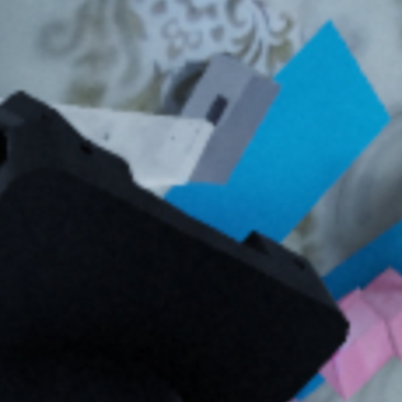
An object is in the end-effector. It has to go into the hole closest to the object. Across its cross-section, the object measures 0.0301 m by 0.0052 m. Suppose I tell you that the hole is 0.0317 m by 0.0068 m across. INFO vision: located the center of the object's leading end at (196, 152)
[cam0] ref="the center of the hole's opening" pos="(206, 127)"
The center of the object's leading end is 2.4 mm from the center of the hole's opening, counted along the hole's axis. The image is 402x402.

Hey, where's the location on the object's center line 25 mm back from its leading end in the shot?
(171, 152)
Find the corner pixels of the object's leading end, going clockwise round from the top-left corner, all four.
(206, 120), (215, 125), (185, 184), (176, 178)
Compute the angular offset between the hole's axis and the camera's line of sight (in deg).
27
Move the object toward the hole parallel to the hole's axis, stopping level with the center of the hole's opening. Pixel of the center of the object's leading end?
(198, 152)
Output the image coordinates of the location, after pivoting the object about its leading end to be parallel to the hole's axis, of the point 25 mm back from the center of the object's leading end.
(168, 148)
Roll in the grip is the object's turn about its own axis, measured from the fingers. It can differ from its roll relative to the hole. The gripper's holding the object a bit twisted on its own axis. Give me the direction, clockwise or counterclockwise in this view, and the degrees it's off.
Counterclockwise, 13°
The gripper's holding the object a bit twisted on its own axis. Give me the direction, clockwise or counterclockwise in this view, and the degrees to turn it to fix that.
Clockwise, 13°
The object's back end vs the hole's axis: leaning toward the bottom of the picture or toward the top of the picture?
down
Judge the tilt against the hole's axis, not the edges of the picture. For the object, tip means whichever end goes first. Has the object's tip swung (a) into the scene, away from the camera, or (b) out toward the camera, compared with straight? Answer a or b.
a
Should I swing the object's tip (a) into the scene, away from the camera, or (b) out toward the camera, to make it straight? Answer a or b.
b
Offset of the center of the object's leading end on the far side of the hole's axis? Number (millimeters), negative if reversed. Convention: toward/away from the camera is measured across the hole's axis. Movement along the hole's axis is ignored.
2.2
